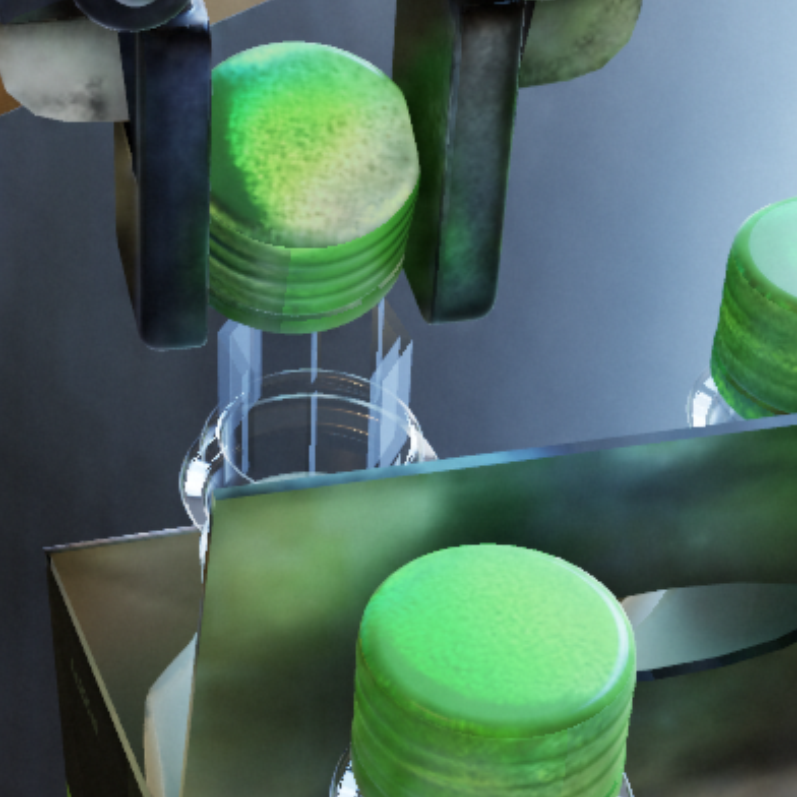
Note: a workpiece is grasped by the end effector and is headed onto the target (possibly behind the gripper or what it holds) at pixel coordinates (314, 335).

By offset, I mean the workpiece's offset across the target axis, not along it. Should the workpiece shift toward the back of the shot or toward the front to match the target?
Toward the front
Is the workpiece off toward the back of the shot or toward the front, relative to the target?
Toward the back
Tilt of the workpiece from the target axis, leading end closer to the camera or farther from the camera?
Farther
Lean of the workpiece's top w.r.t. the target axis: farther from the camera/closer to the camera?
Closer
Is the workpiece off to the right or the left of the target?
It's off to the left.
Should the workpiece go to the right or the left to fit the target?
It should go to the right.
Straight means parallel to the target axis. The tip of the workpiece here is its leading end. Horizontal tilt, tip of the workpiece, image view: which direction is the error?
Left
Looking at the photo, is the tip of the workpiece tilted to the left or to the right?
To the left.
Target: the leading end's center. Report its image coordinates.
(288, 231)
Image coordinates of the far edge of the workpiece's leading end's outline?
(293, 130)
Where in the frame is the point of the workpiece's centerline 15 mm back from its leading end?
(298, 153)
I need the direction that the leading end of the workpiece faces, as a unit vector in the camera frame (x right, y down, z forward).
[-0.05, 0.45, 0.89]
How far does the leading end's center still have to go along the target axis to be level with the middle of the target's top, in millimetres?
8 mm
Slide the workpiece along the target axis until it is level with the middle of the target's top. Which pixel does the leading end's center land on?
(287, 291)
